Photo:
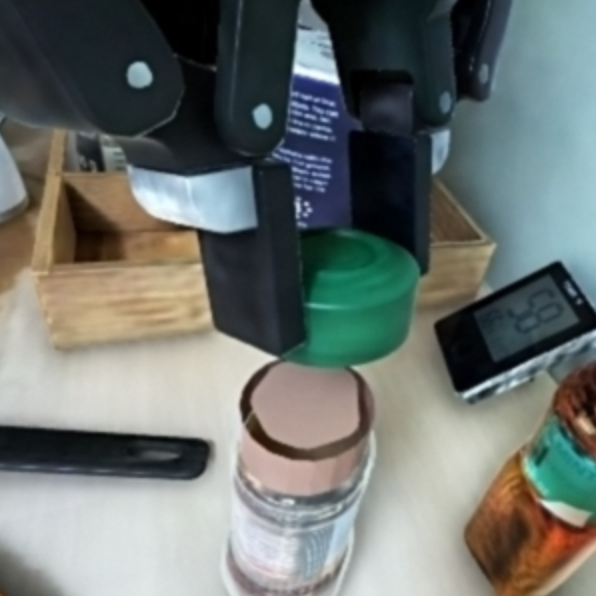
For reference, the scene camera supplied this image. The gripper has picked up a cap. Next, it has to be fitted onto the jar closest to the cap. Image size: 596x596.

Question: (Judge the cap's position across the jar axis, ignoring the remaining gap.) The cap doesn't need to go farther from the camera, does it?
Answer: No, it doesn't.
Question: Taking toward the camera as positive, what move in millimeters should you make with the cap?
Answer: 7 mm
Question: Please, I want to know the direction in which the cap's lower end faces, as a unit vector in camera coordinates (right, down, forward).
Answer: [-0.10, 0.87, 0.48]
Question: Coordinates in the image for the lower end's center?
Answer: [330, 319]
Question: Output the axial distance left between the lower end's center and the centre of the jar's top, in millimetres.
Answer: 23
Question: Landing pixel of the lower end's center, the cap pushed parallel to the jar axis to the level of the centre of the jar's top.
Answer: [321, 380]
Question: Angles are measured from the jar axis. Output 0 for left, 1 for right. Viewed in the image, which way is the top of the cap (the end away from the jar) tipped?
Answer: 0
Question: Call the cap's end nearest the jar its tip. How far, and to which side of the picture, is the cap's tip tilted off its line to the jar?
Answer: 6° to the right
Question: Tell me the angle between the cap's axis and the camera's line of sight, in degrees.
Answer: 58
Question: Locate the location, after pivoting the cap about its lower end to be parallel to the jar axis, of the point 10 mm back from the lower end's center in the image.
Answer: [335, 288]
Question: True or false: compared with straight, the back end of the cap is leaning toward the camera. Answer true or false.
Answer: false
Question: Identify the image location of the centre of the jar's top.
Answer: [308, 399]
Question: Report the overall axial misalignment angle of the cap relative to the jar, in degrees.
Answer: 11
